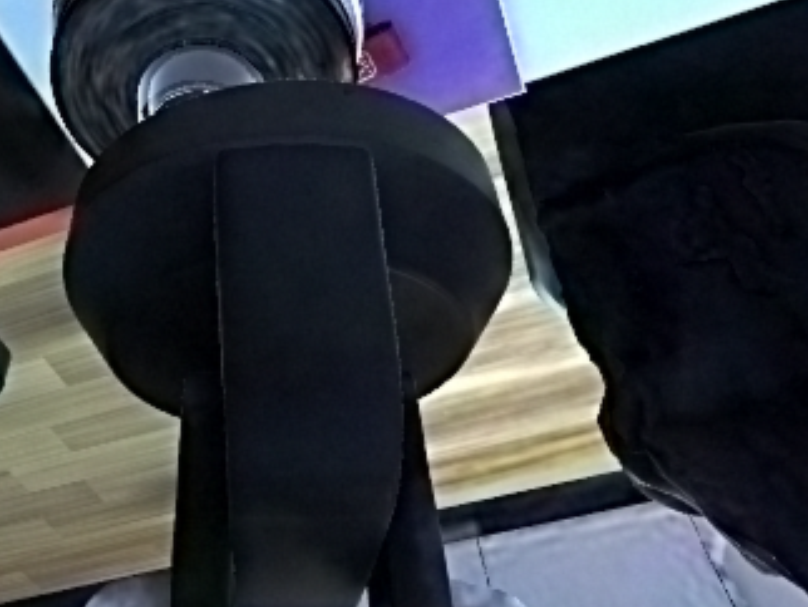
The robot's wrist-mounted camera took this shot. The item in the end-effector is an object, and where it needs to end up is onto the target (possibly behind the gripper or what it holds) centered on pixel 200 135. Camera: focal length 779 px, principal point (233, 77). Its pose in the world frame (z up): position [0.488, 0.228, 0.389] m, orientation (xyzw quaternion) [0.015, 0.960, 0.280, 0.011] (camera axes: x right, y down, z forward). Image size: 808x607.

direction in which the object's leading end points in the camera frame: [-0.01, -0.67, 0.74]
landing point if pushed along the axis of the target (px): (276, 122)

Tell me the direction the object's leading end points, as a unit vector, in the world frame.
[0.01, -0.17, -0.99]

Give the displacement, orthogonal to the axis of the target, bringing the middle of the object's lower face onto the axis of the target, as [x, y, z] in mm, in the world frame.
[16.9, 3.0, 0.0]

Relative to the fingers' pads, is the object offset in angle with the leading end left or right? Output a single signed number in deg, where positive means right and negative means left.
-1

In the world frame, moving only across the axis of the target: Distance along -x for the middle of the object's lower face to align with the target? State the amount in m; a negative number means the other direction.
-0.017

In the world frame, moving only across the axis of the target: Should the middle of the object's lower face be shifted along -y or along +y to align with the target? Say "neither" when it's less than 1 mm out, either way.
+y

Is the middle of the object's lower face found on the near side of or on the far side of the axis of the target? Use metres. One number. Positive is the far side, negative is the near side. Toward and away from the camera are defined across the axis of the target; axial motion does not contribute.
-0.004

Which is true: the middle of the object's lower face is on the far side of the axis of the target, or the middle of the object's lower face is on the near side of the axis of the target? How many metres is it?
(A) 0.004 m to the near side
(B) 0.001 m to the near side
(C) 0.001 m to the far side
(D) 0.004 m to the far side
A

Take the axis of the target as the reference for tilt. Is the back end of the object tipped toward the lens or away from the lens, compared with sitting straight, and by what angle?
Away from the lens, 10°

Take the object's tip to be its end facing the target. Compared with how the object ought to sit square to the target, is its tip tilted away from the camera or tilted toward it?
Toward it
